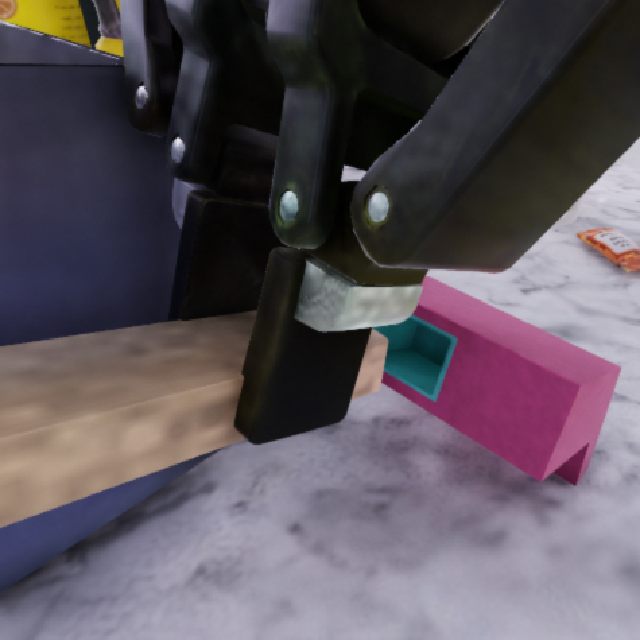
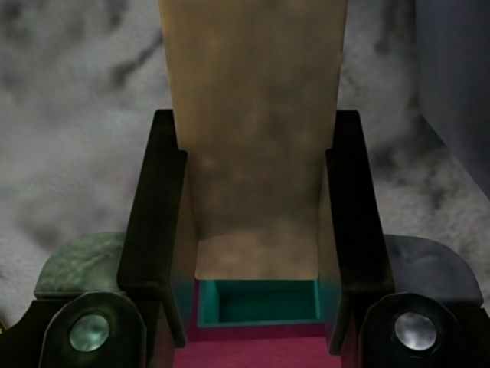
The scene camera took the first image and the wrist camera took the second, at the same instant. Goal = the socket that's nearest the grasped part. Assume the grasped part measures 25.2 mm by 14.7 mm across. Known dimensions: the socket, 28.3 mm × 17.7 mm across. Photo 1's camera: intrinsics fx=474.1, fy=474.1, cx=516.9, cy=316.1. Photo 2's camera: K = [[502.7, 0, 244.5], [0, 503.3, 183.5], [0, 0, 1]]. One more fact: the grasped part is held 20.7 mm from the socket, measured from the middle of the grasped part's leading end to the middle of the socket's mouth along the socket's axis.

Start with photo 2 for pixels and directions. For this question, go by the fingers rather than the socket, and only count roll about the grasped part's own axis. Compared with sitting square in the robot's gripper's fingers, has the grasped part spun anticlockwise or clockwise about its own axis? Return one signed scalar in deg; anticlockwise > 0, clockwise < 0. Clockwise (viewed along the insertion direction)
+0.2

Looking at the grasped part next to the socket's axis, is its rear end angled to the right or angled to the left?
Right

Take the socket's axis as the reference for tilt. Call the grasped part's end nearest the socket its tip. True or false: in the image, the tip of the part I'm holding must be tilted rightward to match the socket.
True

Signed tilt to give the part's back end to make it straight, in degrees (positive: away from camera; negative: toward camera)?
-10.8°

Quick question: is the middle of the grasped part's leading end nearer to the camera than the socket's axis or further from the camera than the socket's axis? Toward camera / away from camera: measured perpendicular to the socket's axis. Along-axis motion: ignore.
Nearer

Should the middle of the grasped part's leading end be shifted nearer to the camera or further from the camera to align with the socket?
Further
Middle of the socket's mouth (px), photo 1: (405, 347)
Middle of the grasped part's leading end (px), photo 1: (352, 342)
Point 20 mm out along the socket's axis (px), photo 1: (354, 352)
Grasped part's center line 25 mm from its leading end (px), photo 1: (253, 367)
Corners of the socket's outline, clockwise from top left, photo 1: (379, 301), (451, 339), (432, 396), (362, 354)
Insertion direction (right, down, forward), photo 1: [0.44, -0.01, 0.90]
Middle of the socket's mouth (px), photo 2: (261, 287)
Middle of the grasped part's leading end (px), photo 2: (256, 254)
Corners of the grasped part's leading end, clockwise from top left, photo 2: (201, 229), (312, 229), (318, 281), (195, 280)
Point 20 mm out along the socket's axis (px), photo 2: (253, 246)
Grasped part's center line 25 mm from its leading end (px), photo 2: (255, 163)
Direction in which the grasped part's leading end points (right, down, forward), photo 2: [0.02, 0.76, 0.65]
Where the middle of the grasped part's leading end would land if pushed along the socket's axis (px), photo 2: (264, 296)
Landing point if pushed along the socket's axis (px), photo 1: (405, 338)

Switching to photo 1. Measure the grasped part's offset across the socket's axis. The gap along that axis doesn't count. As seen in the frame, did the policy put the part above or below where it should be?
Above

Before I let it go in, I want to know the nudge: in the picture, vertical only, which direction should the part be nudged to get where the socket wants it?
Down
